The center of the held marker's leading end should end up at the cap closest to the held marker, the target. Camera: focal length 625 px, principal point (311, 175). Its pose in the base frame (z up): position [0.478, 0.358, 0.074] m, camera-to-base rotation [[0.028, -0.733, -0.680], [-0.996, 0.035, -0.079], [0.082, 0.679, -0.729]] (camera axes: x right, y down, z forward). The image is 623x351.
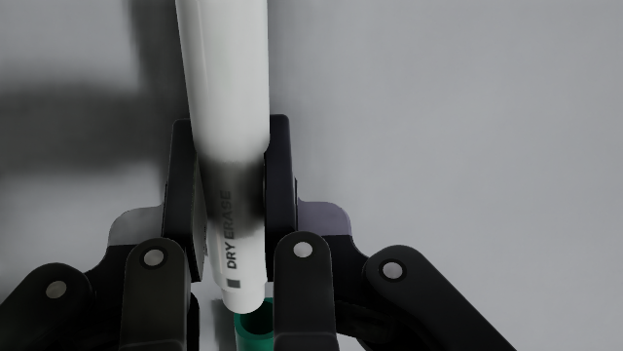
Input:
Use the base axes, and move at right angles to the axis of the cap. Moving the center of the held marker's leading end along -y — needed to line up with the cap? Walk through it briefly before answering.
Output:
Move right ≈ 5.0 mm, along [0.00, -1.00, -0.04]
Move to the far side ≈ 8.1 mm, along [0.00, 0.04, -1.00]
y: 5.0 × -1.0 + 8.1 × 0.04 = -4.7 mm
Answer: yes

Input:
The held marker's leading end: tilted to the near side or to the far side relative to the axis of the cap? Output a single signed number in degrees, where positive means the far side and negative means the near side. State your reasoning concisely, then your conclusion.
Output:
If it were straight, the held marker would be seen about 36° from end-on
It's seen about 36° from end-on
Its rear end leans 36 - 36 = 0°
Answer: 0

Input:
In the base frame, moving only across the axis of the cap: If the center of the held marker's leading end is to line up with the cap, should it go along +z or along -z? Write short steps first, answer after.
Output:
Move right ≈ 5.0 mm, along [0.00, -1.00, -0.04]
Move to the far side ≈ 8.1 mm, along [0.00, 0.04, -1.00]
z: 5.0 × -0.04 + 8.1 × -1.0 = -8.3 mm
Answer: -z

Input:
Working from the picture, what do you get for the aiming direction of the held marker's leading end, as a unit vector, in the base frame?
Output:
[-1.00, 0.00, 0.00]

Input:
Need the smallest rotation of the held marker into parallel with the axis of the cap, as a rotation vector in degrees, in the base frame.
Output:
[0, 0, 0]

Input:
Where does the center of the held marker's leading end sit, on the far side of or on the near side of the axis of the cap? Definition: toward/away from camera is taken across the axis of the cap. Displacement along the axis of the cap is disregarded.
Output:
near side

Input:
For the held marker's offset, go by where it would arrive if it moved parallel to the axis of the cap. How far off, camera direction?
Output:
8.1 mm too close to the camera.

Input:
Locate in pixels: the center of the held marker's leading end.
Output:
(243, 297)

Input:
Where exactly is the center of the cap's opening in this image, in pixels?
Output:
(260, 317)

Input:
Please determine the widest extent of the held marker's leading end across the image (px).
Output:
42

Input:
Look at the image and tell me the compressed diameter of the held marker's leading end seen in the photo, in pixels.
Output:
34

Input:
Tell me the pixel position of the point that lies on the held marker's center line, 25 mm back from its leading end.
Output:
(239, 245)

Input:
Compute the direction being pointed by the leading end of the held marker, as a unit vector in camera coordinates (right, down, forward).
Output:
[-0.03, 0.73, 0.68]

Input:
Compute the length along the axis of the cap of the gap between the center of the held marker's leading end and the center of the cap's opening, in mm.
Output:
23.4

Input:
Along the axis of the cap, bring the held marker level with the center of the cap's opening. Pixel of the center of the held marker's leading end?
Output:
(246, 338)

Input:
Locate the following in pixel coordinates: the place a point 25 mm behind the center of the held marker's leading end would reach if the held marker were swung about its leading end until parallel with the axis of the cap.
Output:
(239, 245)

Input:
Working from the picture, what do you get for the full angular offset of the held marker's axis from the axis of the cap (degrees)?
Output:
0
